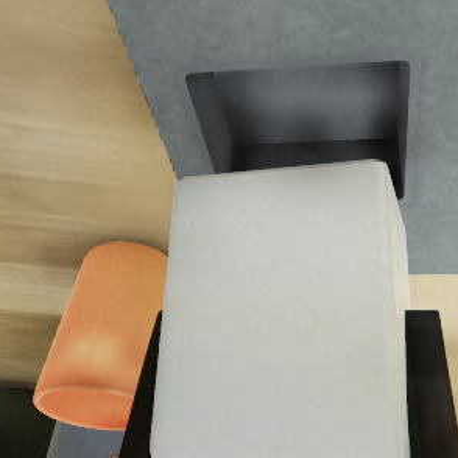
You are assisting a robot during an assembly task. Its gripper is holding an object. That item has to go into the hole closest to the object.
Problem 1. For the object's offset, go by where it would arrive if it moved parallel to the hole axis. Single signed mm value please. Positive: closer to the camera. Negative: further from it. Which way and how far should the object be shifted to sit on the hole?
-2
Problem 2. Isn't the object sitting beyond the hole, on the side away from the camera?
No
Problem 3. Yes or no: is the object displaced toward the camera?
Yes
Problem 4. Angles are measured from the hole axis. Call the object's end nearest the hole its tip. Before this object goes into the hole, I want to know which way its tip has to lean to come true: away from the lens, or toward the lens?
Away from the lens
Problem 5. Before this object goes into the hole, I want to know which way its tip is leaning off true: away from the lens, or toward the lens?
Toward the lens
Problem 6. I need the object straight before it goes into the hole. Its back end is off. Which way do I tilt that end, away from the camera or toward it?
Toward the camera.
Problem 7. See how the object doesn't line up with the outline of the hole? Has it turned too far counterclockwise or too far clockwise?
counterclockwise
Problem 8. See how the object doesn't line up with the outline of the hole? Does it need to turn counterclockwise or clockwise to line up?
clockwise
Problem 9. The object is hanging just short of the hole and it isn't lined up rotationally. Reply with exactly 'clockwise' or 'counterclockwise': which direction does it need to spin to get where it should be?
clockwise
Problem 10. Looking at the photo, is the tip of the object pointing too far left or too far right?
It's pointing too far left.
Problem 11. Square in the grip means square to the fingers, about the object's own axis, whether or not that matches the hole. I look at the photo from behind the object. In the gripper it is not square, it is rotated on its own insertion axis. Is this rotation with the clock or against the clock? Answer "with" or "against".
against
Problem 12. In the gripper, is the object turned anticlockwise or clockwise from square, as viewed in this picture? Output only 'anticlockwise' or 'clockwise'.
anticlockwise
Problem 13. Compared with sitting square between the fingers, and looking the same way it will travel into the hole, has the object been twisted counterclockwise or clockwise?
counterclockwise
